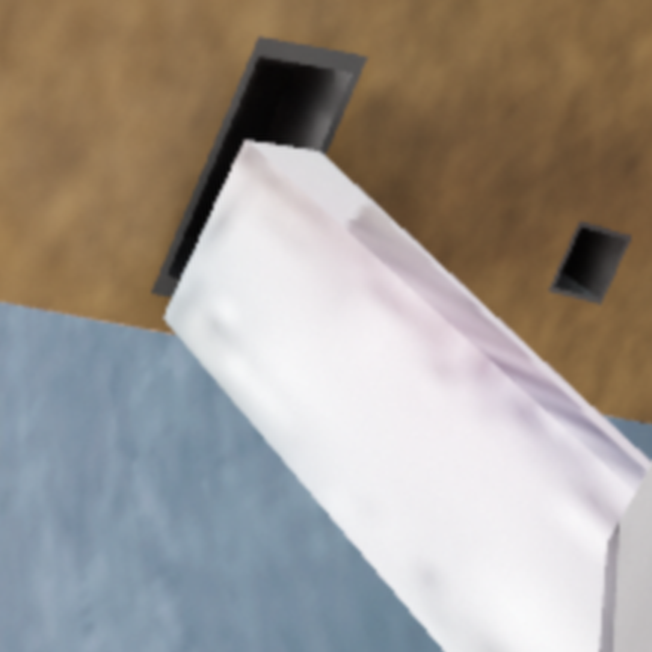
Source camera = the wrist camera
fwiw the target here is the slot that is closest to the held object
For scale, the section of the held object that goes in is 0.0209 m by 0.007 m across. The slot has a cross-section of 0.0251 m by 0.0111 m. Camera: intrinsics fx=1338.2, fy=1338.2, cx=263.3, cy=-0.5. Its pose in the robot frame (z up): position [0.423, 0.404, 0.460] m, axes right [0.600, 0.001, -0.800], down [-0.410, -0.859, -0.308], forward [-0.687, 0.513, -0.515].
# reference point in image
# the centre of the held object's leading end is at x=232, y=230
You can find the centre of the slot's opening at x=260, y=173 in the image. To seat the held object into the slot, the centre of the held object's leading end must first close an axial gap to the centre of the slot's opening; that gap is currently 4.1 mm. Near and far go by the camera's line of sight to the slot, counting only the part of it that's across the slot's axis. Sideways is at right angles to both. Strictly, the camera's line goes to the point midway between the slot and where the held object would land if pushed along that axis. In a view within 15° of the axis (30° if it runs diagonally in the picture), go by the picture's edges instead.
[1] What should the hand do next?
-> Tilt the held object's rear end 9 deg nearer to the camera, pivoting on its leading end. Move the held object 5.9 mm toward the top of the picture. Then push it straight in.

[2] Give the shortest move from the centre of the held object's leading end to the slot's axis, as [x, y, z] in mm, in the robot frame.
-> [3.4, 3.8, -3.1]

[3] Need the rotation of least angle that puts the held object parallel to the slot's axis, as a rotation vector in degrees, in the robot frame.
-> [-5, -5, 5]

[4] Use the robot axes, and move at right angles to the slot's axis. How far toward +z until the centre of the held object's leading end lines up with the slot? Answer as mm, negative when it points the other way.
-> -3.1

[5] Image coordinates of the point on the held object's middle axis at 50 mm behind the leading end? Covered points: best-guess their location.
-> x=590, y=611

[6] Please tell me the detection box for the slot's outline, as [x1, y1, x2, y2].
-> [167, 60, 352, 280]

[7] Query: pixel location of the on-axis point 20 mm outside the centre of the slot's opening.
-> x=361, y=261

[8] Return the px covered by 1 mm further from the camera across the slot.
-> 8.1

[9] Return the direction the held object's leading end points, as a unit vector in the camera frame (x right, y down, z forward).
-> [-0.50, -0.39, 0.77]

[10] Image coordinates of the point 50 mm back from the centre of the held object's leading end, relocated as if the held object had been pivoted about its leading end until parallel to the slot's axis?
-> x=559, y=553

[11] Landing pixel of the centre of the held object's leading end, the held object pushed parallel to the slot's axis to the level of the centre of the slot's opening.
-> x=215, y=212

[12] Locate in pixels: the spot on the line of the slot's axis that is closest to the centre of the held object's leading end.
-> x=279, y=189
